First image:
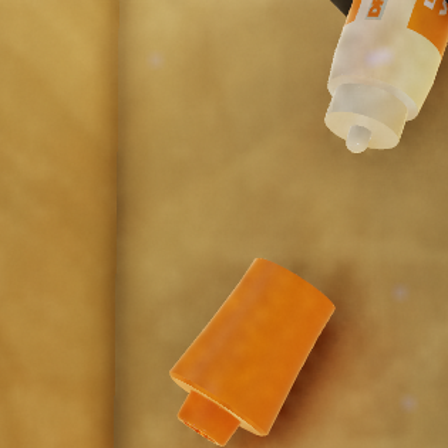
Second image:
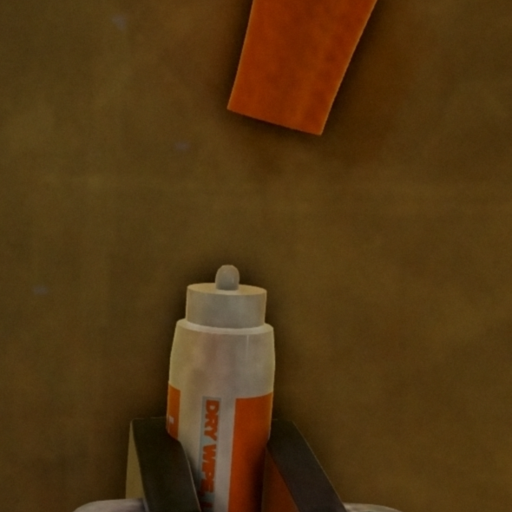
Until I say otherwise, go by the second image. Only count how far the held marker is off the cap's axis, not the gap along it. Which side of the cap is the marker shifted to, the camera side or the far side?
The camera side, 5.6 mm.
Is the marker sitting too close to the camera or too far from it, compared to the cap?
Too close
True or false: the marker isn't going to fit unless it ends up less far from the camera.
False
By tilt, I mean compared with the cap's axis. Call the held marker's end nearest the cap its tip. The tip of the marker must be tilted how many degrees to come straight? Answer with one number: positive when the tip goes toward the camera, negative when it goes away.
+3°
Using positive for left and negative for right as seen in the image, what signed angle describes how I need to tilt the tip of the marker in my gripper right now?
-14°
